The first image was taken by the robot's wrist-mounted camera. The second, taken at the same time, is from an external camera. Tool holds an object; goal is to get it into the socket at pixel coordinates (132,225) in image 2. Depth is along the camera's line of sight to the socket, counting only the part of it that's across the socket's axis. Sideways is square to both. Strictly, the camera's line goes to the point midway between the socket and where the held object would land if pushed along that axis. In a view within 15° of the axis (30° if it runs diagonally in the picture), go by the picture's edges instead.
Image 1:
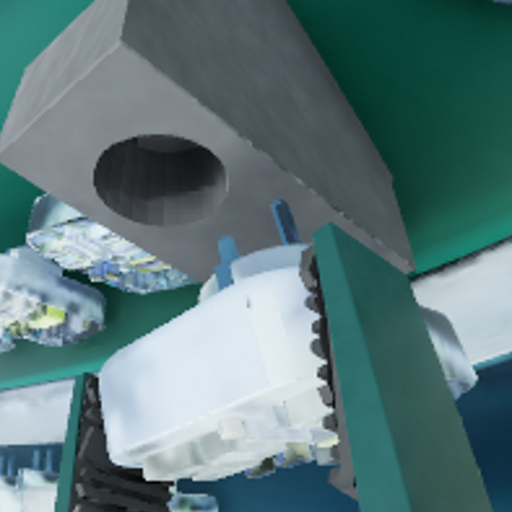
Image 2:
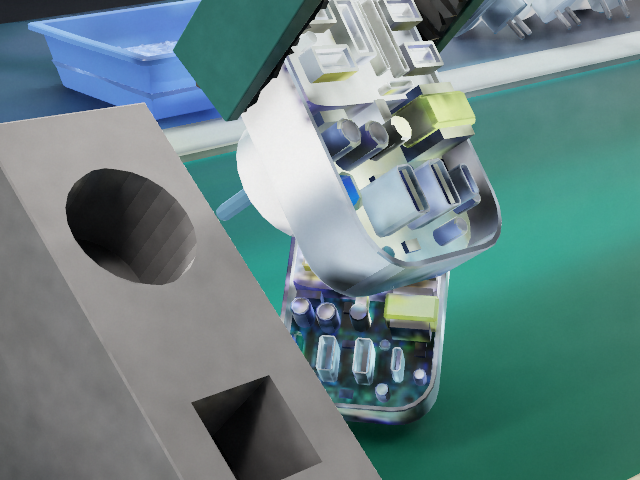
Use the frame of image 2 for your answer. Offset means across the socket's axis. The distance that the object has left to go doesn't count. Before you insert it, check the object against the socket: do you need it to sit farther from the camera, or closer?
Closer

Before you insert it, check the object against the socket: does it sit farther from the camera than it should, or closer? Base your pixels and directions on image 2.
Farther

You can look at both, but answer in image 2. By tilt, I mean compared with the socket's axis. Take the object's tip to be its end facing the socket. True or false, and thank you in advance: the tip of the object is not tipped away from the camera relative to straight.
False

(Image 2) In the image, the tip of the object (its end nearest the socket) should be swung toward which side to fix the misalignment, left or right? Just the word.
right

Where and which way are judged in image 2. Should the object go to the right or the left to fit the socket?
It should go to the left.

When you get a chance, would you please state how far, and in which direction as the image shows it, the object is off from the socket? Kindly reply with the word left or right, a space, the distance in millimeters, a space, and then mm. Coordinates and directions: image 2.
right 22.7 mm

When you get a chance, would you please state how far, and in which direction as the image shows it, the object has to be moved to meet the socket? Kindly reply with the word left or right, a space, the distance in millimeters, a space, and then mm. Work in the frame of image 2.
left 22.7 mm
